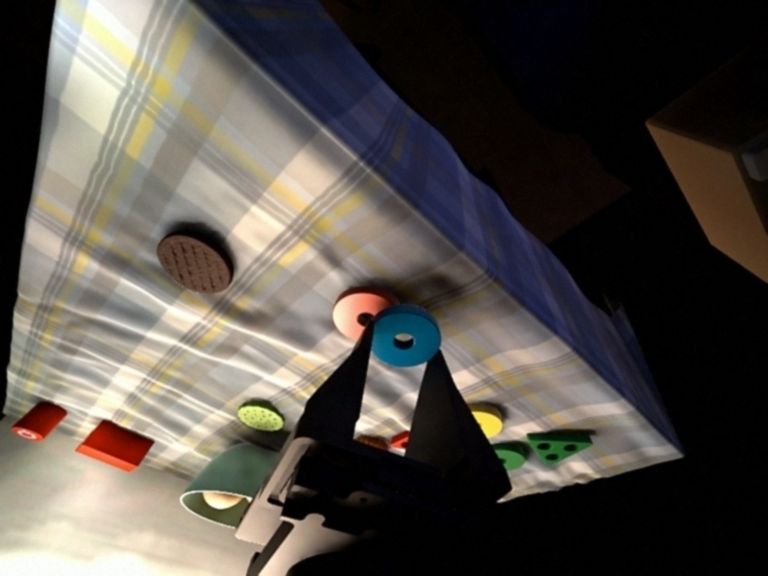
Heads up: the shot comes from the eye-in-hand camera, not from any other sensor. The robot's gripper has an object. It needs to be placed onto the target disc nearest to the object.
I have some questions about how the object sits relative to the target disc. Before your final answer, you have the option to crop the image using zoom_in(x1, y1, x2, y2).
zoom_in(260, 220, 490, 450)
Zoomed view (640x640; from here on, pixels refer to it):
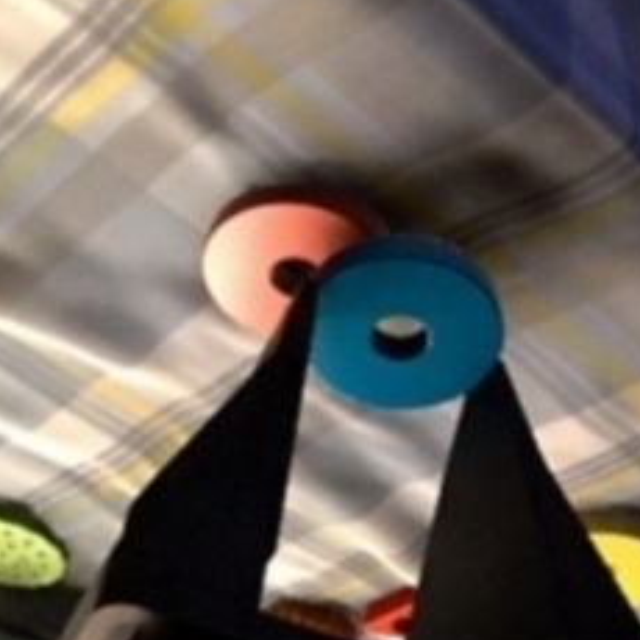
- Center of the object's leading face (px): (400, 314)
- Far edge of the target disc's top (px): (292, 344)
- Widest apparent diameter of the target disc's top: 195 px
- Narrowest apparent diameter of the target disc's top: 140 px
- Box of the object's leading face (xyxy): [300, 233, 501, 384]
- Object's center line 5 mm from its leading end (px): (400, 329)
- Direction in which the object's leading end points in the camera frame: [0.06, -0.55, 0.83]
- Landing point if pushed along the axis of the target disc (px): (401, 294)
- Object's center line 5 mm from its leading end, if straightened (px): (399, 330)
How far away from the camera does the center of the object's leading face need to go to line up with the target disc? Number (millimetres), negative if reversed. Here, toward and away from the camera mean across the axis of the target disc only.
-1
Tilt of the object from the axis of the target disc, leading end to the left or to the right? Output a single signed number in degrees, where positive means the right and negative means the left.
-2
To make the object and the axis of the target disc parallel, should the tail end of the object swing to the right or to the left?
Left
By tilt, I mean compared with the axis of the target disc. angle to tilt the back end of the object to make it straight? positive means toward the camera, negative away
-5°
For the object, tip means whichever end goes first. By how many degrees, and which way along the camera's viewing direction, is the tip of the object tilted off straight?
5° away from the camera
